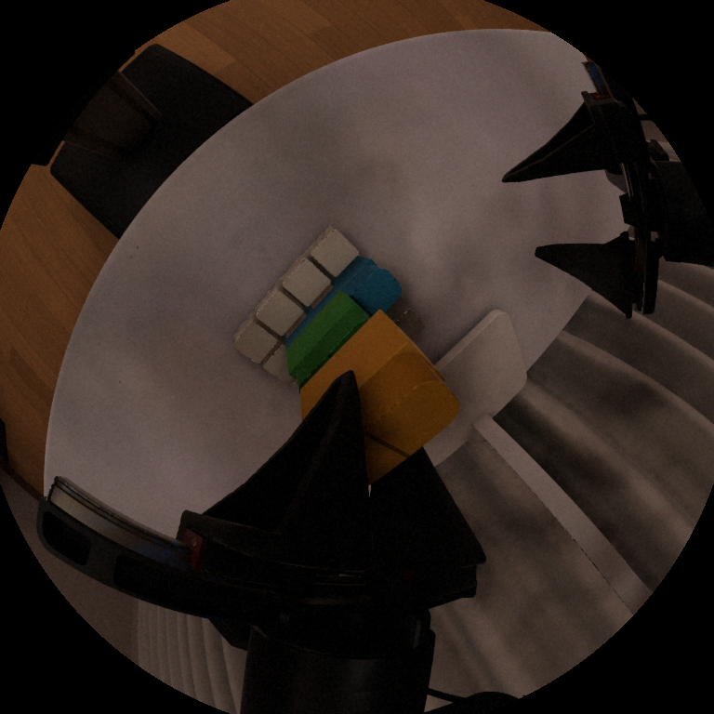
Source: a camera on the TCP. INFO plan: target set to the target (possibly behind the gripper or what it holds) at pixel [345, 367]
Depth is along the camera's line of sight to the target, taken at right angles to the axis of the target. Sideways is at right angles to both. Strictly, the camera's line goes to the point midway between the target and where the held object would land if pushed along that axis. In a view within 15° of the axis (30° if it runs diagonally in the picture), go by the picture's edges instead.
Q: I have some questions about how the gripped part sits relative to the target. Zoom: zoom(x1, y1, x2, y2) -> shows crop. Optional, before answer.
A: zoom(270, 210, 520, 460)
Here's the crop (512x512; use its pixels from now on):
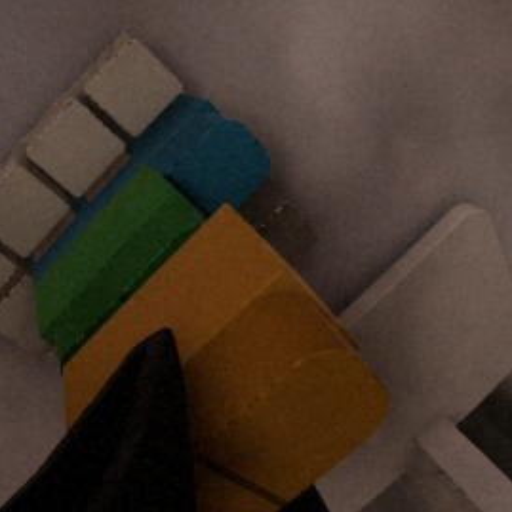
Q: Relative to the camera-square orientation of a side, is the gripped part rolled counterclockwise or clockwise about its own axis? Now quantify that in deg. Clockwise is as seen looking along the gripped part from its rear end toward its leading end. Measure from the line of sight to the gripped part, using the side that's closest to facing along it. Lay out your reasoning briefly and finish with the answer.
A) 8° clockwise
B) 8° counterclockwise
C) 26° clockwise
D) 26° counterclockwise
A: Across its leading end, its midline runs from (102, 394) to (262, 238)
Square to the camera, that would run from (71, 362) to (285, 277)
So it's rolled about 26° counterclockwise
So: D
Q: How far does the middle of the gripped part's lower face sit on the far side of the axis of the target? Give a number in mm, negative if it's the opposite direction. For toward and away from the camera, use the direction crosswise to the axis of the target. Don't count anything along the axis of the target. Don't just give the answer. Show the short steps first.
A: Leading end at (178, 320), target at (155, 323)
Gap along the axis ≈ 6.8 mm
Pushed straight on, it lands at (171, 308)
Its miss has a component of 4.1 px towards the camera
Scale that way ≈ 3.09 px/mm
Offset = 4.1 / 3.09 = 1.3 mm
So: -1.3
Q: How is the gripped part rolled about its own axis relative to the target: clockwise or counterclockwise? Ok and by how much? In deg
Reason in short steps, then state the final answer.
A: Across its leading end, its midline runs from (102, 394) to (262, 238)
Matched to the target, that would run from (100, 392) to (264, 240)
So it's rolled about 1° counterclockwise
So: Counterclockwise, 1°
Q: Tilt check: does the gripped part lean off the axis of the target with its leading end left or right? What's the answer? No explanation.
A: Right
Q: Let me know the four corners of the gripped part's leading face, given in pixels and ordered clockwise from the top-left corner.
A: (225, 201), (296, 271), (140, 417), (61, 368)
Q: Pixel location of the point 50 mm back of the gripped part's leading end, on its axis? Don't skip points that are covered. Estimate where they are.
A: (232, 454)
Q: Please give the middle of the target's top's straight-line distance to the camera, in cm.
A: 14.7 cm
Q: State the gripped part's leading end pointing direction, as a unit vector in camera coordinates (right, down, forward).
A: [-0.20, -0.48, 0.85]
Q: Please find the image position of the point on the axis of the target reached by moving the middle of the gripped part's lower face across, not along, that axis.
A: (161, 335)
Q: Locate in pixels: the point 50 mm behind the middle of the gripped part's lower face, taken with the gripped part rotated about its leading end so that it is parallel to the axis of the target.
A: (255, 442)
